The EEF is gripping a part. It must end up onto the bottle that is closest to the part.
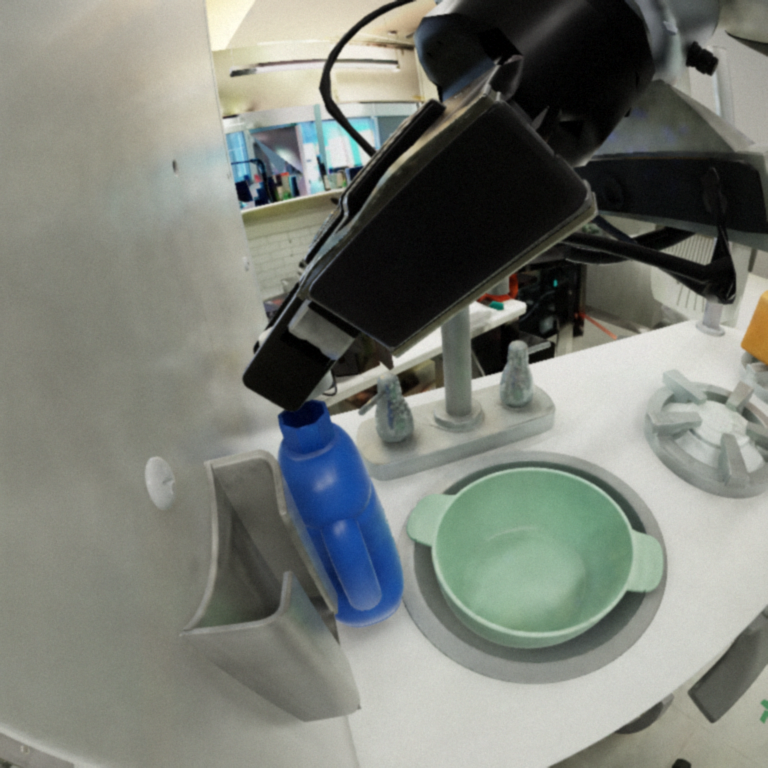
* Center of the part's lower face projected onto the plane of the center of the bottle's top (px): (304, 404)
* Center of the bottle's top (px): (302, 413)
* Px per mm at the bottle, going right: 2.7
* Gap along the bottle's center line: 7 mm
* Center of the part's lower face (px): (300, 388)
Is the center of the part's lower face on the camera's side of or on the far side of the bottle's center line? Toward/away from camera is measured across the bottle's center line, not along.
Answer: Far side
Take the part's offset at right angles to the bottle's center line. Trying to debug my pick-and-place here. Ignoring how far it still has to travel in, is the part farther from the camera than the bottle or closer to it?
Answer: Farther
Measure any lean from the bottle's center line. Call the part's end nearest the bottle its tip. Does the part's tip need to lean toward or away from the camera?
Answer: It needs to lean away from the camera.
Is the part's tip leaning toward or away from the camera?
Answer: It's leaning toward the camera.
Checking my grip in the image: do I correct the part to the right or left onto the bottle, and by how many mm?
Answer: Left, 2 mm
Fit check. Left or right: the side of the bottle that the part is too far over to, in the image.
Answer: Right
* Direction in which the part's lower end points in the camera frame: [0.15, 0.87, 0.47]
